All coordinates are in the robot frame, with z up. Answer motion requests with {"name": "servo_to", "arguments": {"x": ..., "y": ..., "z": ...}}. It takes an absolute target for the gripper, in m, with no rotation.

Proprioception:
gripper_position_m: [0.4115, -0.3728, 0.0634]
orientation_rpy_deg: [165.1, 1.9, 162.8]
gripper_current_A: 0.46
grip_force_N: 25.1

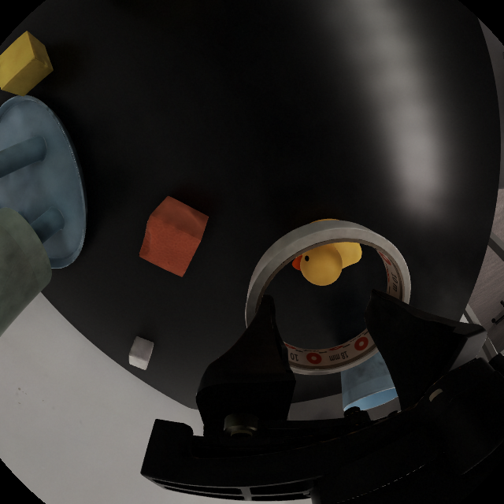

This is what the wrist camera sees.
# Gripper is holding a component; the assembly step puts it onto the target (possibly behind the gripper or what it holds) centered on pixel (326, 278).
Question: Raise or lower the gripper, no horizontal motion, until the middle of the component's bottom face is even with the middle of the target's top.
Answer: {"name": "servo_to", "arguments": {"x": 0.4115, "y": -0.3728, "z": 0.0465}}
